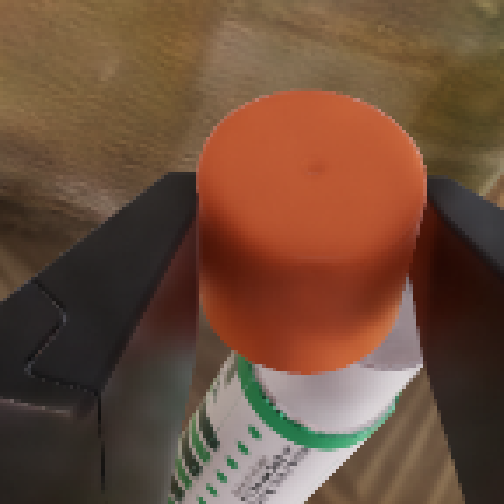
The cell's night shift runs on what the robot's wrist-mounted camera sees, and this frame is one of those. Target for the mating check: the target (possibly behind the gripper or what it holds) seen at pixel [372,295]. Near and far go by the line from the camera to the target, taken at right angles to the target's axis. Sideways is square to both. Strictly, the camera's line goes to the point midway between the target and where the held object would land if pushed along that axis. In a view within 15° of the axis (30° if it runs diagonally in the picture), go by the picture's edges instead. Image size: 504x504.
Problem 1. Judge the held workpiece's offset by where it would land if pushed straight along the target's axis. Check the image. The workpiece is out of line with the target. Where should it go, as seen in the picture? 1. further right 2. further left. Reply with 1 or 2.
1

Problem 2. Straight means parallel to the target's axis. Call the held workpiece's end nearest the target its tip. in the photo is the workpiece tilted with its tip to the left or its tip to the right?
right

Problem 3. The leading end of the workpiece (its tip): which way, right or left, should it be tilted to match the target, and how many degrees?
Left, 14°

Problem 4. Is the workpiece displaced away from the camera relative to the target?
No

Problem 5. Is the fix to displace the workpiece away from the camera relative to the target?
Yes

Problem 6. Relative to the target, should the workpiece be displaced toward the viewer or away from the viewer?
Away from the viewer
